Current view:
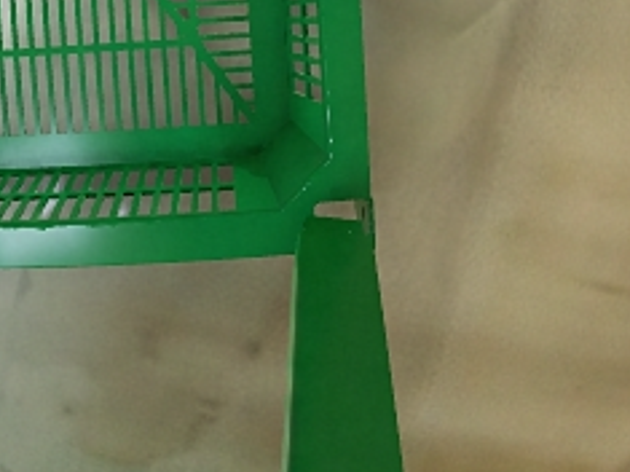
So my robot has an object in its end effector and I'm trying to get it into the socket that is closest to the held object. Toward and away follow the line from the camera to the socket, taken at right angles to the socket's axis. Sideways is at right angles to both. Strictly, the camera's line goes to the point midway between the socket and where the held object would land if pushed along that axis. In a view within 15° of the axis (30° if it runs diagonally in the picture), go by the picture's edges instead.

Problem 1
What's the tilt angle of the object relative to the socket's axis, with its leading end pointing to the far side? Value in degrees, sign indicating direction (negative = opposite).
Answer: -8

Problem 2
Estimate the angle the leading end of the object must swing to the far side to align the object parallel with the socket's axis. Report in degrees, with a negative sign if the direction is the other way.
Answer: 8

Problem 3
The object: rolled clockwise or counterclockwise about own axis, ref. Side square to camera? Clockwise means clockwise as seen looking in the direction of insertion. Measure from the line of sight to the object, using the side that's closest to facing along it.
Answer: Clockwise

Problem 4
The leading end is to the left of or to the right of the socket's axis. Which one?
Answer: Left

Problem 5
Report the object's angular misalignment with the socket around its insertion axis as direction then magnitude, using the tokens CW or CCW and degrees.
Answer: CW 10

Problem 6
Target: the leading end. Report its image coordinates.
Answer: [330, 242]

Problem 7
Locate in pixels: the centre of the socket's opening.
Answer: [342, 227]

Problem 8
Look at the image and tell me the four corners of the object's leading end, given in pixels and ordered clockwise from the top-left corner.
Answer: [305, 214], [362, 220], [354, 269], [298, 263]

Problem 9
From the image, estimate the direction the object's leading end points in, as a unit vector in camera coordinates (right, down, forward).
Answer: [0.04, -0.22, 0.97]

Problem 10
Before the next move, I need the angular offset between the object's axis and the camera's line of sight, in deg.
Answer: 28 degrees

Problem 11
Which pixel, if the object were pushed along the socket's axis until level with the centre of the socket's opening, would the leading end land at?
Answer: [324, 230]
